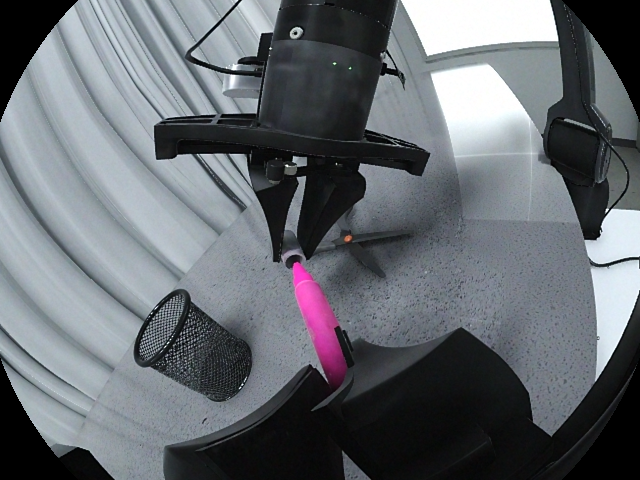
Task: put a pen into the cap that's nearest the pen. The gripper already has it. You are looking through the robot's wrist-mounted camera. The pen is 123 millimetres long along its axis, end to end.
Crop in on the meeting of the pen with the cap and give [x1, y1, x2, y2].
[240, 210, 340, 310]
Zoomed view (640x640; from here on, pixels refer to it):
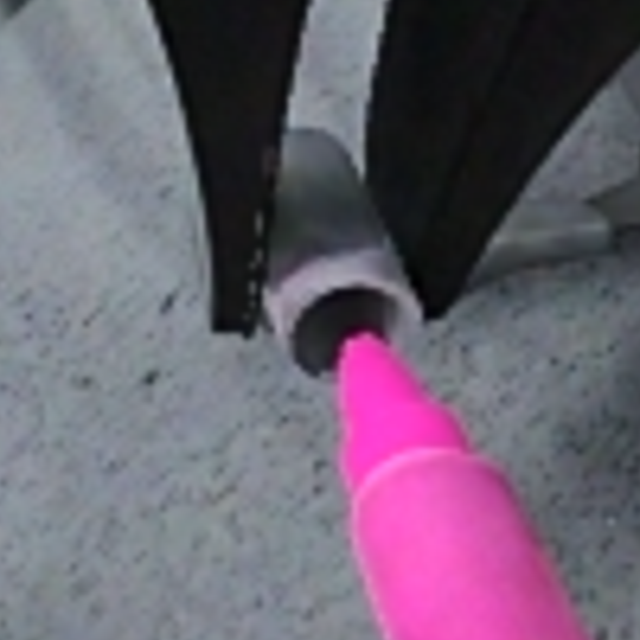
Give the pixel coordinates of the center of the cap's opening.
(349, 335)
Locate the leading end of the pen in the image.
(357, 339)
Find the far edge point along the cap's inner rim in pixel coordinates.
(367, 379)
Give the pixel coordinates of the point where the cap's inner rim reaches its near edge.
(331, 288)
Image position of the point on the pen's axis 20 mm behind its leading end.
(411, 471)
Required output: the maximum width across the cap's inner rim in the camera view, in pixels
122
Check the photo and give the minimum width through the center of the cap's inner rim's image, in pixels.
96
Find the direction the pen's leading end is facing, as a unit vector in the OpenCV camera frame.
[-0.32, -0.52, 0.79]
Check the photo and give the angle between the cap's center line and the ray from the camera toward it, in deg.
37.5
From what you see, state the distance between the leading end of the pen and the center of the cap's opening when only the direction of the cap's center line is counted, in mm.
4.0
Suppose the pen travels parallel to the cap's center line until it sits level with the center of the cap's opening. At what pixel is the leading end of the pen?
(348, 317)
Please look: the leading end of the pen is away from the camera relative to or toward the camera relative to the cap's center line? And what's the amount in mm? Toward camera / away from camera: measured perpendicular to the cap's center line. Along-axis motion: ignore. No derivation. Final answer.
2.2 mm toward
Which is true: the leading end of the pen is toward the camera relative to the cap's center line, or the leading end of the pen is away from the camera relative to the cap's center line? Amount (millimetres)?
2.2 mm toward
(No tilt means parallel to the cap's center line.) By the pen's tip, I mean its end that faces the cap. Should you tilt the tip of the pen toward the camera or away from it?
away
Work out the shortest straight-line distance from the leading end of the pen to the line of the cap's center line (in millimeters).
2.3
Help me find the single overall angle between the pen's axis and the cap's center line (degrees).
2.0
